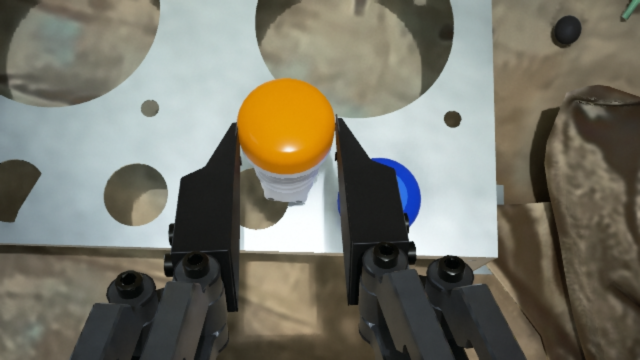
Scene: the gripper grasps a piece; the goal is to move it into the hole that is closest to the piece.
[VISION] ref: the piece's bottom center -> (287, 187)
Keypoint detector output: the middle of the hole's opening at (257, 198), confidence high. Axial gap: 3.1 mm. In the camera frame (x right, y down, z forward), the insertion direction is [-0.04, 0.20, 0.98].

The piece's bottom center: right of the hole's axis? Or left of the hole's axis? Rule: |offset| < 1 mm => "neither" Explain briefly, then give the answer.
Bottom at (287, 187), hole at (257, 198)
Gap along the axis ≈ 3.1 mm
Pushed straight in, it lands at (287, 189)
Its miss has a component of 29.9 px right
Scale that way ≈ 2.95 px/mm
Offset = 29.9 / 2.95 = 10.1 mm
=> Right
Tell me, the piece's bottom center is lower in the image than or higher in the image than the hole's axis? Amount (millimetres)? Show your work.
Bottom at (287, 187), hole at (257, 198)
Gap along the axis ≈ 3.1 mm
Pushed straight in, it lands at (287, 189)
Its miss has a component of 9.2 px up in the image
Scale that way ≈ 2.9 px/mm
Offset = 9.2 / 2.9 = 3.2 mm
=> Higher, 3.2 mm
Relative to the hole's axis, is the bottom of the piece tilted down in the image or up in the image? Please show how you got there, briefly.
Bottom at (287, 187)
50 mm back along its center line: (286, 114)
If it were straight, that would be at (286, 152)
The difference has a component of 38.5 px up in the image
At about 3.59 px/mm, that's 38.5 / 3.59 = 10.7 mm
Its upper end leans asin(10.7 / 50) = 12° that way, so its bottom points down in the image
=> Down
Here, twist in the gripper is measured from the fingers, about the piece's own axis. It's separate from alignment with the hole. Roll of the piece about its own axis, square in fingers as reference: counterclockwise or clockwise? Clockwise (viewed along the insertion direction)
Clockwise
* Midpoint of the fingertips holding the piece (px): (285, 122)
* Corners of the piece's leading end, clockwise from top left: (268, 170), (309, 174), (305, 205), (264, 201)
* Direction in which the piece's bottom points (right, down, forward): [-0.04, 0.40, 0.91]
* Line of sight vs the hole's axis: 10 degrees
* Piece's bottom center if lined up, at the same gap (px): (256, 196)
